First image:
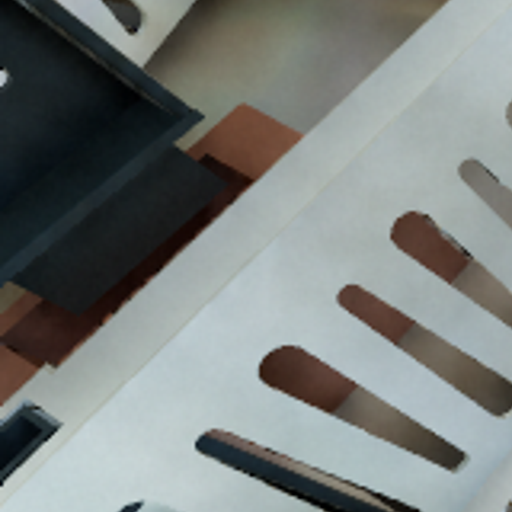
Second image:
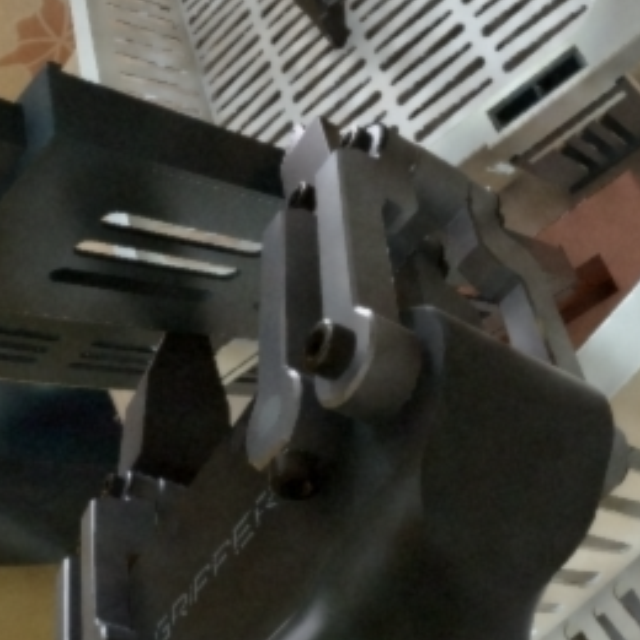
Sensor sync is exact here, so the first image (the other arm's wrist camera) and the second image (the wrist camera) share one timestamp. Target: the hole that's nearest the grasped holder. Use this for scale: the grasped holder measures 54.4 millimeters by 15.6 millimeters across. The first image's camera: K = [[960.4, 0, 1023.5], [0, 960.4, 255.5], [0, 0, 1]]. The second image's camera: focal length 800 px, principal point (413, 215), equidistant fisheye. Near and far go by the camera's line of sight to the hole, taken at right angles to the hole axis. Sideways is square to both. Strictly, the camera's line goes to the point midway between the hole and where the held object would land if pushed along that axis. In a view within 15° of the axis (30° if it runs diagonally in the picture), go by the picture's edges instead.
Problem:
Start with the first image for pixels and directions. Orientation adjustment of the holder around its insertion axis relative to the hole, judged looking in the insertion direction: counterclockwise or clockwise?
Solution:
counterclockwise
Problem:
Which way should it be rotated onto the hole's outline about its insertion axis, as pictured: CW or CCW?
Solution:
CCW
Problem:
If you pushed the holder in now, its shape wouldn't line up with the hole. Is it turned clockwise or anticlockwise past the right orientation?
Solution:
It's turned clockwise past it.
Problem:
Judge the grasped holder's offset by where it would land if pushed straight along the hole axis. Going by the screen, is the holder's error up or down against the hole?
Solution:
The error is up on the screen.
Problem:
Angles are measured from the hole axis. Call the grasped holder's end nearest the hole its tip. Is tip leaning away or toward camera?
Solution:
toward
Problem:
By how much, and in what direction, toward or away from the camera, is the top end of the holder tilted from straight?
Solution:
3° away from the camera
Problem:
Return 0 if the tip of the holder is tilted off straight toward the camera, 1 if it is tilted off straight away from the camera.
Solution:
0
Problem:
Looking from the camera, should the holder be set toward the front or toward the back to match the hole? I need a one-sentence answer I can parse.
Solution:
It should be set toward the back.
